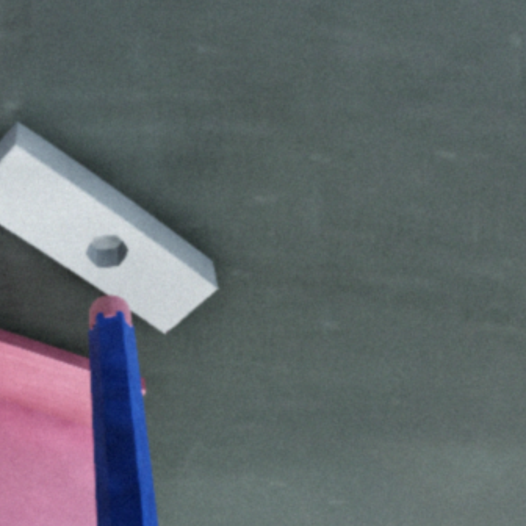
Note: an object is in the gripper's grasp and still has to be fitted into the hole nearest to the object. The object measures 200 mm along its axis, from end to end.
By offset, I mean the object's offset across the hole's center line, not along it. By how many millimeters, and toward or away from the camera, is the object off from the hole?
2.6 mm toward the camera.
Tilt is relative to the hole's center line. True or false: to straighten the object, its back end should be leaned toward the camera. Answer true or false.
false
